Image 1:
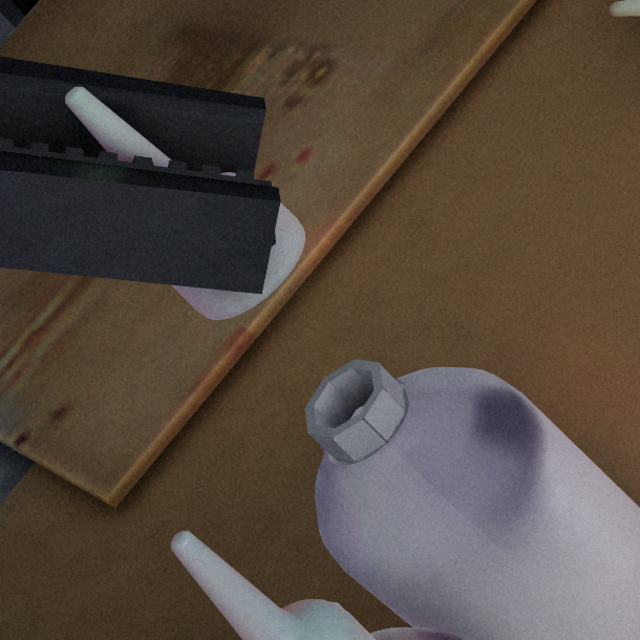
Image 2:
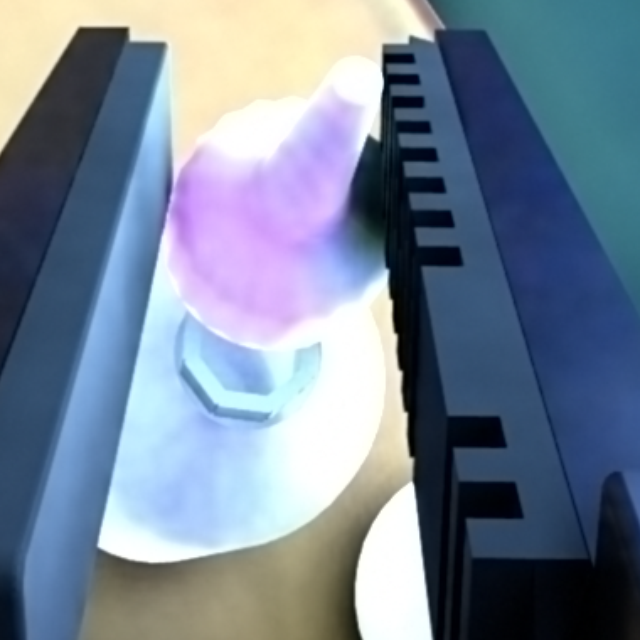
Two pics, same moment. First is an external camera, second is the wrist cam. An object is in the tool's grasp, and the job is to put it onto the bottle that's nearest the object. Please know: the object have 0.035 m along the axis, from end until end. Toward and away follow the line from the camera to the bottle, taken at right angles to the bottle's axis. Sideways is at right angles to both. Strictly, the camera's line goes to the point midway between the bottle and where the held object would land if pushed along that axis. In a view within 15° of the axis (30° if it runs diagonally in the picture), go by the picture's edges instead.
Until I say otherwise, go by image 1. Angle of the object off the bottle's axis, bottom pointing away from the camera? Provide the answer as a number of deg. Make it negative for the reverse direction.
1
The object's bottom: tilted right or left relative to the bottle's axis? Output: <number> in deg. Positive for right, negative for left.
1
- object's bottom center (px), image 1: [255, 272]
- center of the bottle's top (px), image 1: [343, 397]
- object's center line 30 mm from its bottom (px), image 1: [99, 117]
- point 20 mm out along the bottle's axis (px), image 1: [250, 302]
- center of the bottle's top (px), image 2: [251, 341]
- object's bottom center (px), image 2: [271, 242]
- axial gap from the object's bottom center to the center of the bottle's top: 22.8 mm
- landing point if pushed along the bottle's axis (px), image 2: [245, 308]
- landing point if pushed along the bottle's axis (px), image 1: [361, 381]
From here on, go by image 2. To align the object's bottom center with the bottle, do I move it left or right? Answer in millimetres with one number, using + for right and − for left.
0.6
